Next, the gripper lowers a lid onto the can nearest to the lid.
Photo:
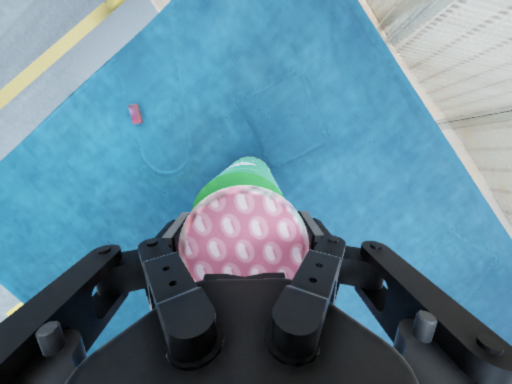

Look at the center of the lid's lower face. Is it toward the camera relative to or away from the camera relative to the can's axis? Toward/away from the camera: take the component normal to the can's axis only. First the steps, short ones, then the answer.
Leading end at [244, 247], can at [240, 221]
Gap along the axis ≈ 32.2 mm
Pushed straight on, it lands at [246, 228]
Its miss has a component of 6.6 px away from the camera
Scale that way ≈ 1.39 px/mm
Offset = 6.6 / 1.39 = 4.7 mm
Answer: Away
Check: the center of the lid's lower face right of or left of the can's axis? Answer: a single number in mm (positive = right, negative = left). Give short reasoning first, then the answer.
Leading end at [244, 247], can at [240, 221]
Gap along the axis ≈ 32.2 mm
Pushed straight on, it lands at [246, 228]
Its miss has a component of 6.8 px right
Scale that way ≈ 1.45 px/mm
Offset = 6.8 / 1.45 = 4.7 mm
Answer: 4.7
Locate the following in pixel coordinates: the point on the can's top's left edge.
[190, 215]
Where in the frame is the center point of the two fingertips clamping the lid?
[245, 224]
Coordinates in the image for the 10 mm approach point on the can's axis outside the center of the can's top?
[239, 225]
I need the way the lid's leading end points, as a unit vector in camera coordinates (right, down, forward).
[-0.04, -0.16, 0.99]
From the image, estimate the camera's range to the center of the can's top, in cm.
15.5 cm
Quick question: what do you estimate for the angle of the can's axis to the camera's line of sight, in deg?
17°
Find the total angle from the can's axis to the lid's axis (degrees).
2°
